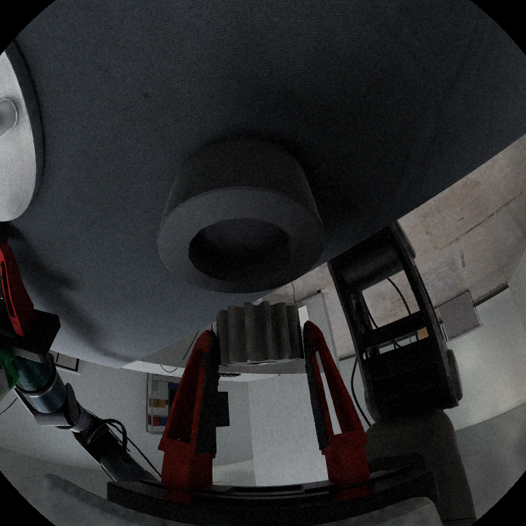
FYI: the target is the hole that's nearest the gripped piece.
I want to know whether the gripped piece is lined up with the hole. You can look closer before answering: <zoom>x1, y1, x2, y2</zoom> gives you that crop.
<zoom>140, 190, 350, 400</zoom>
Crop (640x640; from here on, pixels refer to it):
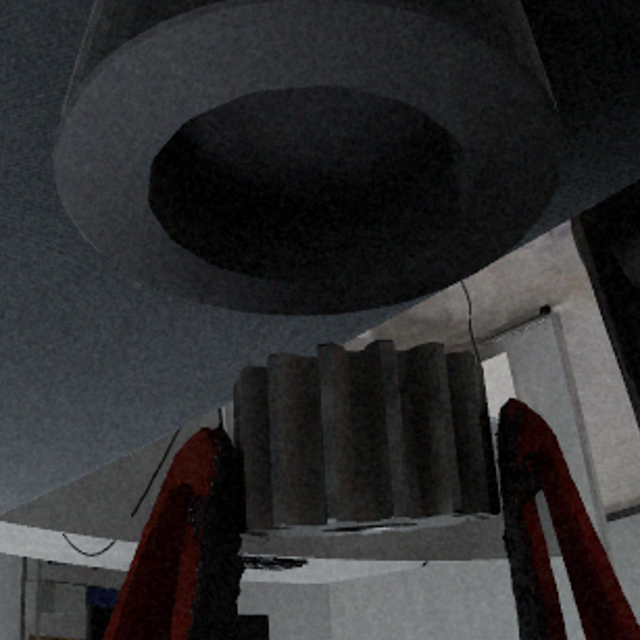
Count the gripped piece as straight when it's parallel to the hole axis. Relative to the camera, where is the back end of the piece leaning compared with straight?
Away from the camera
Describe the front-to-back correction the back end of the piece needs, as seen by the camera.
Leaning toward the camera
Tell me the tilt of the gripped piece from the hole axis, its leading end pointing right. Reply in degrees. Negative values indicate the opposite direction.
0
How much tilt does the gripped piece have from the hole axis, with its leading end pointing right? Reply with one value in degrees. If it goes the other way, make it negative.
0
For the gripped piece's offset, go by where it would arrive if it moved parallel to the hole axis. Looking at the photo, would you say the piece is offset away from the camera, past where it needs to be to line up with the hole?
Yes
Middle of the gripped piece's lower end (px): (358, 378)
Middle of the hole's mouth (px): (310, 202)
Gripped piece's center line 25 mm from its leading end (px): (369, 524)
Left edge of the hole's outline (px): (151, 210)
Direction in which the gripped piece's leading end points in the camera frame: [-0.08, -0.88, 0.47]
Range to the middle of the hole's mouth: 9.4 cm
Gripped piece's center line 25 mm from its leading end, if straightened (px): (369, 522)
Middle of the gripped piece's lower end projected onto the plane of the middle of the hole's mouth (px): (354, 319)
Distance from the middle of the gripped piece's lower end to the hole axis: 36.8 mm
